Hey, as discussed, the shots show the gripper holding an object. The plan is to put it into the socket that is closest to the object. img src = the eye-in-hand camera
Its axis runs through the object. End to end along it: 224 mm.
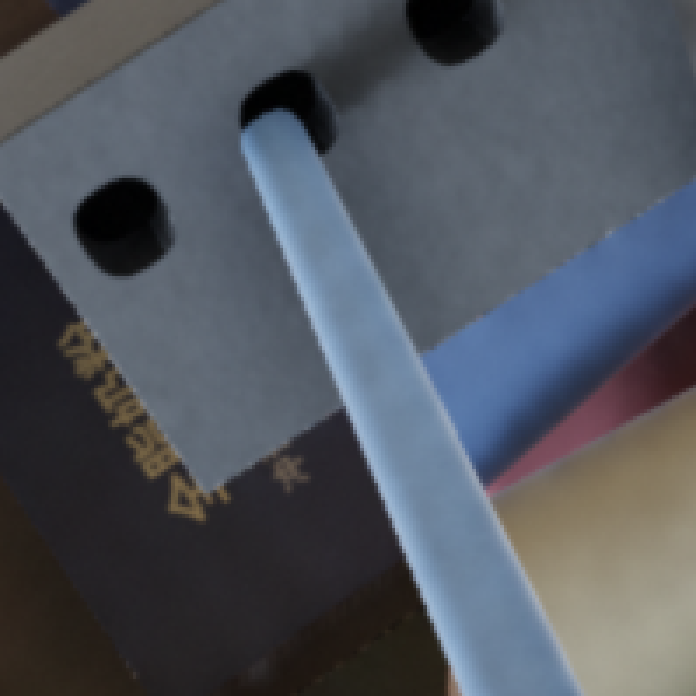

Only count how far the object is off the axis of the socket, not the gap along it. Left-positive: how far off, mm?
1.6 mm
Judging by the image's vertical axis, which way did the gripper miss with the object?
Down
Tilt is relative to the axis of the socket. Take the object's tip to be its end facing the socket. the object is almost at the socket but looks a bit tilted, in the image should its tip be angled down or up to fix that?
its tip should be angled down.
